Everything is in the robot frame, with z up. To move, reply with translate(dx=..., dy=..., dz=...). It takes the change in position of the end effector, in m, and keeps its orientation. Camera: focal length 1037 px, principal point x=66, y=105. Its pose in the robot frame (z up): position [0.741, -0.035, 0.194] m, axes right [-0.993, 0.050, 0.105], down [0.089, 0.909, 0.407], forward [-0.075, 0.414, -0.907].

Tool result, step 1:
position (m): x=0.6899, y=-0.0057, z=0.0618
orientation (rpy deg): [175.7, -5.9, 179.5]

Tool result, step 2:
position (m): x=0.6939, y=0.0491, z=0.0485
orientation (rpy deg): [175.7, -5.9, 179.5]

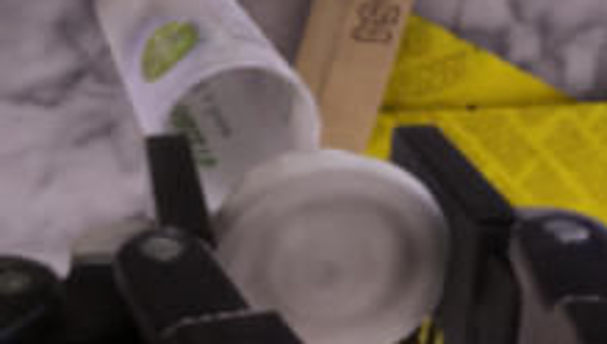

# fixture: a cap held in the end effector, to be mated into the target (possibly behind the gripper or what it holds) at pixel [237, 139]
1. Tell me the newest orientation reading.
[175.7, -5.9, 179.5]
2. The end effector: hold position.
translate(dx=0.0000, dy=0.0000, dz=0.0000)
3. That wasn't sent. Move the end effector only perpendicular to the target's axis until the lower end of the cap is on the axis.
translate(dx=0.0022, dy=0.0009, dz=0.0000)
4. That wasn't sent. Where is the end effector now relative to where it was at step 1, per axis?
x=0.0040, y=0.0548, z=-0.0133
